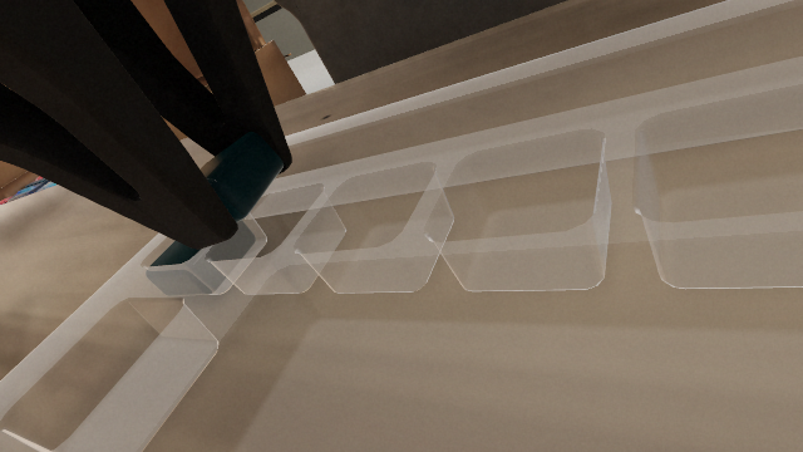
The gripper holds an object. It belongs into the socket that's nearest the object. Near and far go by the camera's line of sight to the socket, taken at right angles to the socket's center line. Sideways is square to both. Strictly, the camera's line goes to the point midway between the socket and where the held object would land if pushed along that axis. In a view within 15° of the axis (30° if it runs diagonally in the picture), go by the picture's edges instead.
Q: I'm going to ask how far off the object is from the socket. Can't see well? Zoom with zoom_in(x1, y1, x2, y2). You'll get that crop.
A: zoom_in(160, 70, 400, 310)
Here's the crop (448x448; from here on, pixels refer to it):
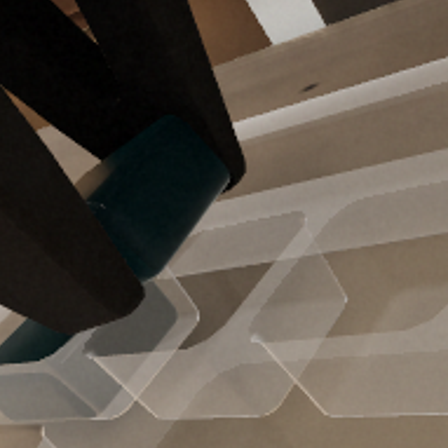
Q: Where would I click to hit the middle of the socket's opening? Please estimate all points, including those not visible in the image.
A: (194, 282)
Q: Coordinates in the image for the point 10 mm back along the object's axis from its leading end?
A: (83, 186)
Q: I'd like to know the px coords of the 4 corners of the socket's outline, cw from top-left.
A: (185, 235), (314, 209), (206, 345), (72, 357)
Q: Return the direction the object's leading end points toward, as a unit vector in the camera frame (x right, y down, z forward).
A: [0.59, 0.68, 0.44]
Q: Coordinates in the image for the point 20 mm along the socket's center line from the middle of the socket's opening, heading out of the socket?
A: (79, 136)
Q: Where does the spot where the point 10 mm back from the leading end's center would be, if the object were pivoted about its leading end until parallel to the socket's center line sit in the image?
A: (94, 179)
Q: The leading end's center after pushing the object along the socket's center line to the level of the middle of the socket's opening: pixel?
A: (179, 284)
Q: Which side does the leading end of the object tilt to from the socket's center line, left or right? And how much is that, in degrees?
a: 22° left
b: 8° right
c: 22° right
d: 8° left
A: b
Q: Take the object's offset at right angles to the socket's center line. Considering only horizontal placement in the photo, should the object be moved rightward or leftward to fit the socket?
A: It should be moved rightward.
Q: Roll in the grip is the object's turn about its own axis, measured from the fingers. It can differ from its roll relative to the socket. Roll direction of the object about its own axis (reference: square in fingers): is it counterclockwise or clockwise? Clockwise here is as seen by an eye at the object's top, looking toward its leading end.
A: Counterclockwise
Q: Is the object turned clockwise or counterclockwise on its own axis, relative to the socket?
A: Counterclockwise
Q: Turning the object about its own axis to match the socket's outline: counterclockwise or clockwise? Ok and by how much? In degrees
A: 9° clockwise
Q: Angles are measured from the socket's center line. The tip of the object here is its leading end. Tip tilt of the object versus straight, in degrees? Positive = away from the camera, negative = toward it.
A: -7°
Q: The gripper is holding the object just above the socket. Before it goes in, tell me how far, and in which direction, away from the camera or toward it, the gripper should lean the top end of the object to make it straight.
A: 7 degrees, toward the camera
